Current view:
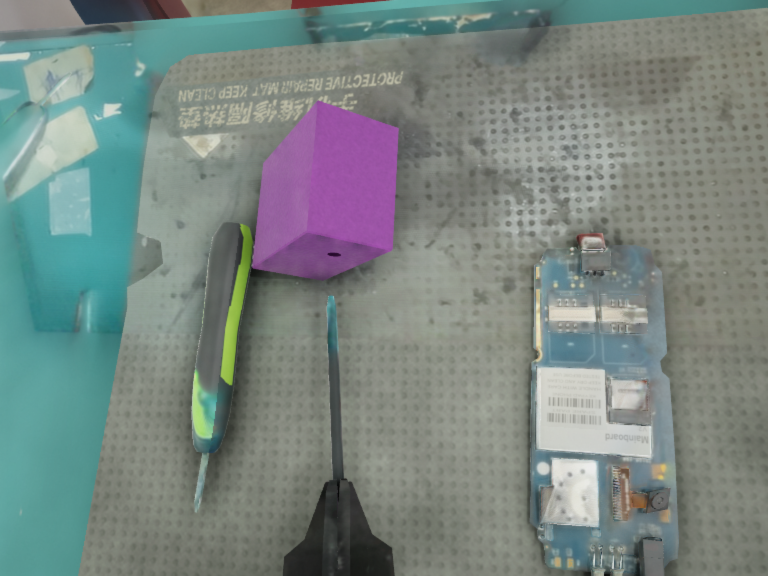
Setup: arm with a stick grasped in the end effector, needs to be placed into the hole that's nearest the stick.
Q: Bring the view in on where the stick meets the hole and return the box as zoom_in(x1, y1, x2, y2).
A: zoom_in(250, 230, 420, 400)
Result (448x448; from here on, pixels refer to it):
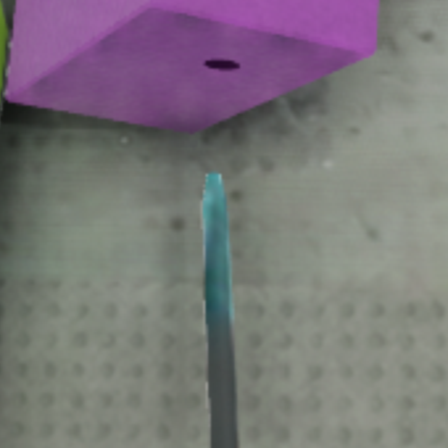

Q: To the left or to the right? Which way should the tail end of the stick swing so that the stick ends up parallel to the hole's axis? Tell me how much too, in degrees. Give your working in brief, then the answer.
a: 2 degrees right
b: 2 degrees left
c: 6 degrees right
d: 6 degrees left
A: Leading end at [213, 174]
30 mm back along its center line: [222, 396]
If it were straight, that would be at [197, 399]
The difference has a component of 24.7 px to the right
At about 7.74 px/mm, that's 24.7 / 7.74 = 3.2 mm
Its tail end leans asin(3.2 / 30) = 6° that way, so its leading end points to the left
Answer: d

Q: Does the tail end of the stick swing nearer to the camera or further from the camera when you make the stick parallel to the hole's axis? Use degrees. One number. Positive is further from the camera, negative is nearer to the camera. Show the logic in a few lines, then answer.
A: If it were straight, the stick would be seen about 78° from end-on
It's seen about 72° from end-on
Its tail end leans 78 - 72 = 6° nearer to the camera, so its leading end points further from the camera
Answer: +6

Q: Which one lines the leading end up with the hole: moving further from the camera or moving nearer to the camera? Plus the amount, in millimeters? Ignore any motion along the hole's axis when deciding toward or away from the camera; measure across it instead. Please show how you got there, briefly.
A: Leading end at [213, 174], hole at [222, 64]
Gap along the axis ≈ 13.1 mm
Pushed straight in, it lands at [220, 81]
Its miss has a component of 16.6 px further from the camera
Scale that way ≈ 2.0 px/mm
Offset = 16.6 / 2.0 = 8.3 mm
Answer: 8.3 mm nearer
